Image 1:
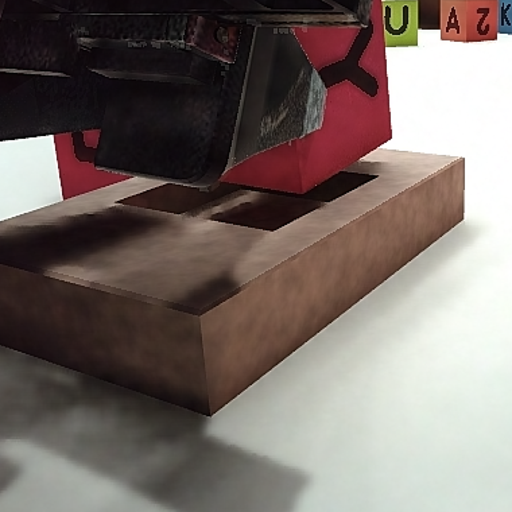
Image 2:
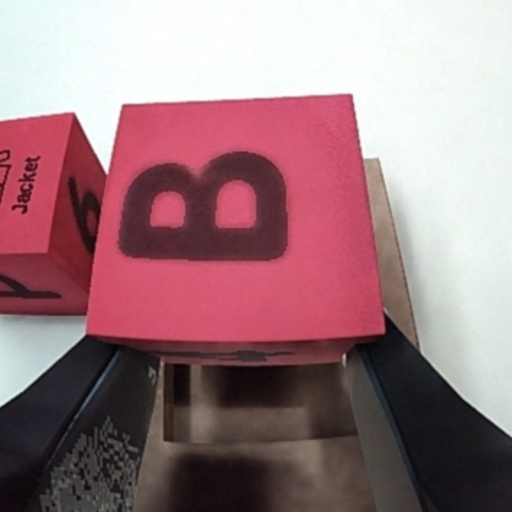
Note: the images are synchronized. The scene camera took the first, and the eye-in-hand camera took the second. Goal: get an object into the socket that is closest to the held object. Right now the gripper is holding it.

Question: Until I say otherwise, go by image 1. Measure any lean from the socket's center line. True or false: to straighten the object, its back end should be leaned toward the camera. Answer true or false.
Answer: false

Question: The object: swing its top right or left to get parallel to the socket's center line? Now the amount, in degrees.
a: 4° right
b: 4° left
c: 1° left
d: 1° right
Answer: a

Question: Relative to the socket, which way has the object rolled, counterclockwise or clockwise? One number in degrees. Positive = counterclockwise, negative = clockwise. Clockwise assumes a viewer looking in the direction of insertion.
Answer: -2

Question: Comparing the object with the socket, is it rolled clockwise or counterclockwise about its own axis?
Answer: clockwise

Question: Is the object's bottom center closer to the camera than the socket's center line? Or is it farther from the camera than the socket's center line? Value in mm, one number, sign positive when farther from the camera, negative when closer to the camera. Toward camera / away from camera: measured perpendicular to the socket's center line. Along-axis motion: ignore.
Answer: 15.4

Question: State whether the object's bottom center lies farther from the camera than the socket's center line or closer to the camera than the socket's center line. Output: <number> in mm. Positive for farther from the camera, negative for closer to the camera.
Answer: 15.4
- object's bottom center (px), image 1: (284, 155)
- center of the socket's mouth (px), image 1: (253, 188)
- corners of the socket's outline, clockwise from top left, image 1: (112, 202), (238, 157), (380, 176), (273, 231)
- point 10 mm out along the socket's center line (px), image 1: (250, 155)
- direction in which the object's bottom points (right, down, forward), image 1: [0.08, 0.92, 0.39]
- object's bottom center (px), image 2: (255, 278)
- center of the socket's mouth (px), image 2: (264, 345)
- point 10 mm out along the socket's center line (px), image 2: (261, 336)
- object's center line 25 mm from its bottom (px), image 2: (245, 249)
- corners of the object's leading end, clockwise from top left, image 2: (173, 200), (338, 194), (353, 361), (162, 363)
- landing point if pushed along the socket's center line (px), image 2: (256, 284)
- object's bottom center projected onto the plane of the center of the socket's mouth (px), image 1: (285, 172)
